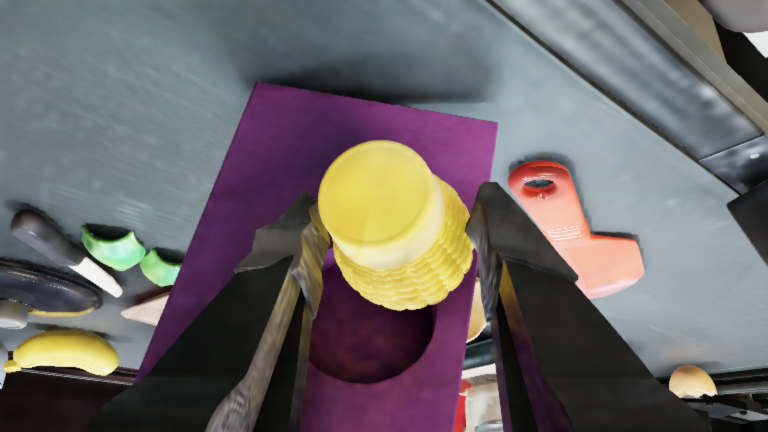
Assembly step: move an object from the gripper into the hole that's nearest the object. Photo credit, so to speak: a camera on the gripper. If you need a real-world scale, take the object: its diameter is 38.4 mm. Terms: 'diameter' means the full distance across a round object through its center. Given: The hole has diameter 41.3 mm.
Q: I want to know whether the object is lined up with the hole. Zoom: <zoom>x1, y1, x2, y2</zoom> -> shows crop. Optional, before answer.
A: <zoom>160, 2, 590, 432</zoom>
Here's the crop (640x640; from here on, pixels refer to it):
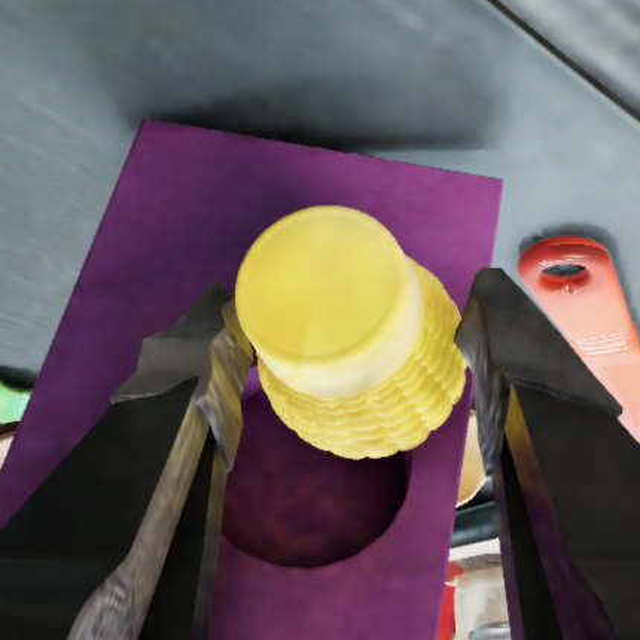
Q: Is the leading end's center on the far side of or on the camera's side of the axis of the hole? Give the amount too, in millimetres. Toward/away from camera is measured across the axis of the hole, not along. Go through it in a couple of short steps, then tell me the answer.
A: Leading end at (368,361), hole at (303,455)
Gap along the axis ≈ 6.1 mm
Pushed straight in, it lands at (367,373)
Its miss has a component of 82.4 px away from the camera
Scale that way ≈ 4.9 px/mm
Offset = 82.4 / 4.9 = 16.8 mm
Answer: 16.8 mm to the far side
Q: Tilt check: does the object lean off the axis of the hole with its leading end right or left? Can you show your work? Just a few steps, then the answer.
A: Leading end at (368,361)
30 mm back along its center line: (332,304)
If it were straight, that would be at (375,286)
The difference has a component of 43.1 px left
At about 6.34 px/mm, that's 43.1 / 6.34 = 6.8 mm
Its rear end leans asin(6.8 / 30) = 13° that way, so its leading end points right
Answer: right
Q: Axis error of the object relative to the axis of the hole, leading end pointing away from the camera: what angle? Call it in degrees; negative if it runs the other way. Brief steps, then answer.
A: Leading end at (368,361)
30 mm back along its center line: (332,304)
If it were straight, that would be at (375,286)
The difference has a component of 16.4 px towards the camera
At about 5.6 px/mm, that's 16.4 / 5.6 = 2.9 mm
Its rear end leans asin(2.9 / 30) = 6° that way, so its leading end points away from the camera
Answer: +6
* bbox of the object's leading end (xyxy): [275, 271, 466, 459]
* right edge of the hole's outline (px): (413,456)
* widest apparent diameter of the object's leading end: 197 px
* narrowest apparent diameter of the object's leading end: 185 px
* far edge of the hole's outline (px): (305,354)
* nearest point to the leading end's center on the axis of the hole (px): (302,445)
